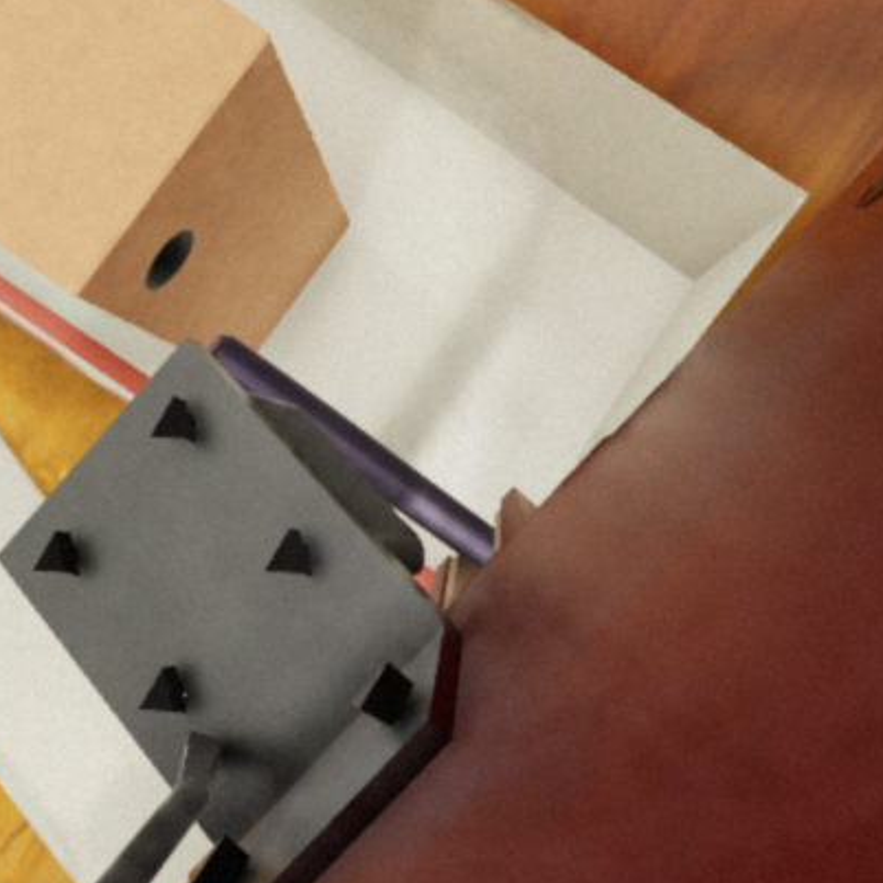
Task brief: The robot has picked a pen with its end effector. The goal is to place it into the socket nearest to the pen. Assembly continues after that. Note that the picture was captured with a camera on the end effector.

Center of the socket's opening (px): (169, 260)
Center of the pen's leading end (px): (211, 347)
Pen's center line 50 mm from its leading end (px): (460, 529)
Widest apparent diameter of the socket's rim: 62 px
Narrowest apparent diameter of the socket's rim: 24 px
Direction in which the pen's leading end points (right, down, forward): [-0.67, -0.56, -0.48]
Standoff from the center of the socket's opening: 12 mm
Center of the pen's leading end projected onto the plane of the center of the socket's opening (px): (142, 299)
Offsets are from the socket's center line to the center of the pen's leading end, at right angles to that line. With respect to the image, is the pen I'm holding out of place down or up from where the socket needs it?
down
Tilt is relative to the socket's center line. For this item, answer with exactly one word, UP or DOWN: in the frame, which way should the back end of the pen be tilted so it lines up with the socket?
UP
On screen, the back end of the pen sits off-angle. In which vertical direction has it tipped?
Down
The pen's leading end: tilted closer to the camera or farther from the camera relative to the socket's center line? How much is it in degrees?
Closer, 27 degrees
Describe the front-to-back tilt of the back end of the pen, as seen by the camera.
Leaning away from the camera
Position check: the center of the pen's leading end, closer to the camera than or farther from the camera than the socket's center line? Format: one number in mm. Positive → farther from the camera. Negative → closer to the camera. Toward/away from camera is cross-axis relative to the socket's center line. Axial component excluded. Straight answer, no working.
0
